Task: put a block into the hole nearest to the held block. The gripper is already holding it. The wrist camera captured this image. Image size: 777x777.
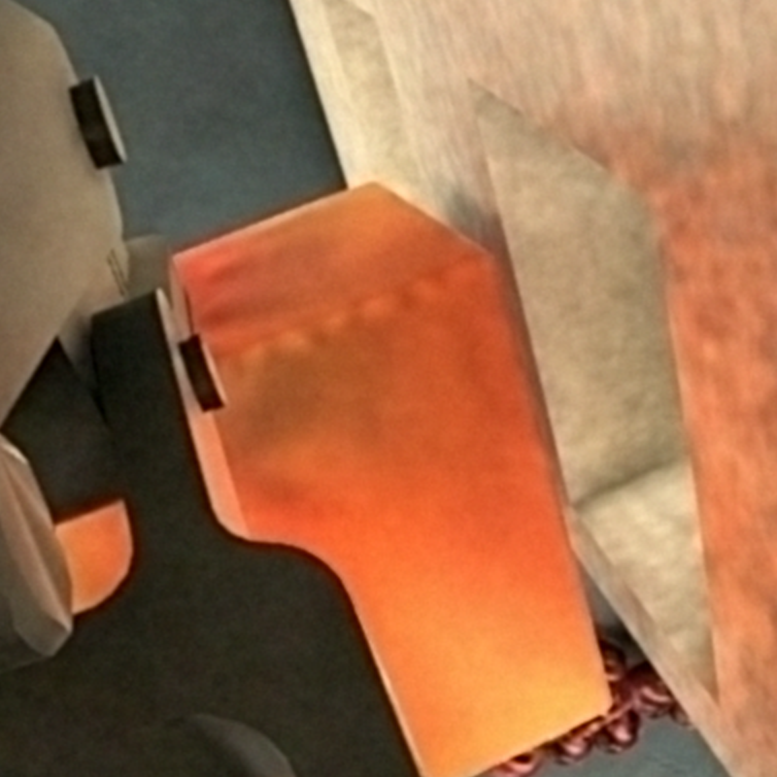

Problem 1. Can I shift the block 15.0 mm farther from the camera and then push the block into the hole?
No. That move goes the wrong way. Swing the block's back end 5 degrees farther from the camera, pivoting on its leading end. Turn it 7 degrees clockwise, as seen from its back end. Move the block 15.0 mm closer to the camera. Then guide it straight in.
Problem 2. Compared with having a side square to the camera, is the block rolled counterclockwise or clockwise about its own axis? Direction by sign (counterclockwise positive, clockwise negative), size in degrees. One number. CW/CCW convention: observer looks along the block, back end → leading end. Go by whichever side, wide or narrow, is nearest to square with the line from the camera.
-31
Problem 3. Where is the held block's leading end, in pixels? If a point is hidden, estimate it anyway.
(498, 440)
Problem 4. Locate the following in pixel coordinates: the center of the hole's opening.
(599, 398)
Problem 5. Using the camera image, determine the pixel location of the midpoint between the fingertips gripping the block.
(188, 552)
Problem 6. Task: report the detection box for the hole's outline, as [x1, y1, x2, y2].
[465, 74, 721, 711]
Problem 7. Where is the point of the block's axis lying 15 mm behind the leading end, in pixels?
(379, 493)
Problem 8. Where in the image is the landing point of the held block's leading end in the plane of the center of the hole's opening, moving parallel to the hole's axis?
(567, 411)
